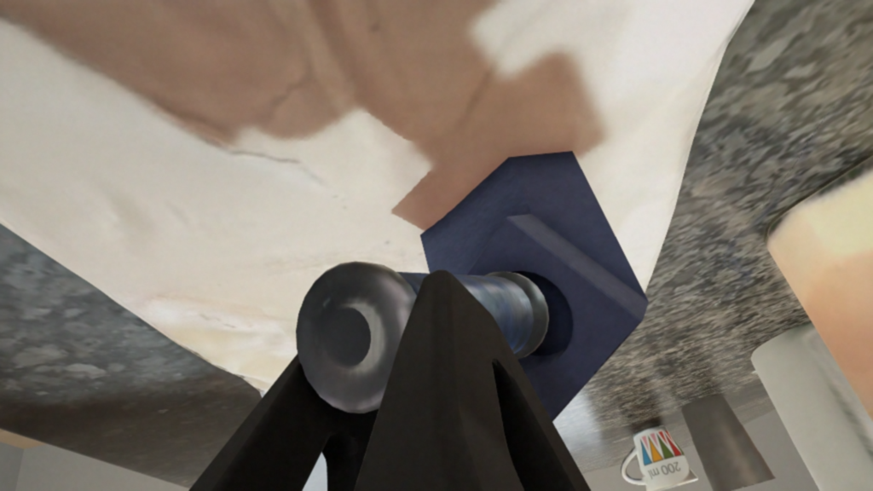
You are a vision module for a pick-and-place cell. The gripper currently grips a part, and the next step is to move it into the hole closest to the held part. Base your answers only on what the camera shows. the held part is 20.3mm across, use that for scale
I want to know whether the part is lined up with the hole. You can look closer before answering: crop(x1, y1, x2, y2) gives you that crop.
crop(360, 161, 690, 491)
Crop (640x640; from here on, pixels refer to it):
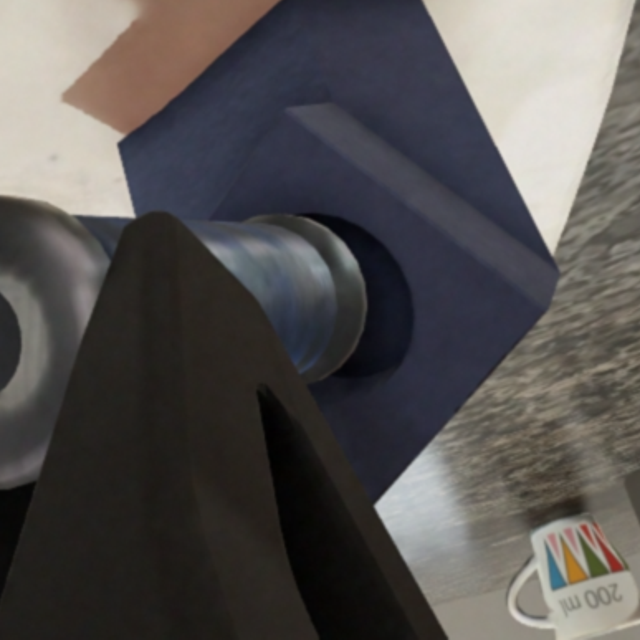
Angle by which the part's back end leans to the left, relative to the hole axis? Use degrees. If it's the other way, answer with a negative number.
4
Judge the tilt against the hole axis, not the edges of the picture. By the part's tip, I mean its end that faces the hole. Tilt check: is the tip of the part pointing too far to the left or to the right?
right
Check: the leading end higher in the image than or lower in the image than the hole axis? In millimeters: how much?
2.0 mm higher
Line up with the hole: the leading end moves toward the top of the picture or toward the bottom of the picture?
Down
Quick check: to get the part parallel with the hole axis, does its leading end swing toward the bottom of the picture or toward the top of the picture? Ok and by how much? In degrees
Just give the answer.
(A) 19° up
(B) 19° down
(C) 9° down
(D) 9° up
D
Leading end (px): [286, 299]
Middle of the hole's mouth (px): [315, 309]
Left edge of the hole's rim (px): [224, 299]
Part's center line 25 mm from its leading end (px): [193, 311]
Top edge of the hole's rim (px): [316, 212]
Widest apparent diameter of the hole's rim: 200 px
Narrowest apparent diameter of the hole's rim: 181 px
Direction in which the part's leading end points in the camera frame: [0.49, 0.07, 0.87]
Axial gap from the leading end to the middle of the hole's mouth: 4.8 mm
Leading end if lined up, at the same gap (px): [303, 317]
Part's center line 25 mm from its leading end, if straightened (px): [207, 352]
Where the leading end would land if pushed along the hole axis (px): [298, 291]
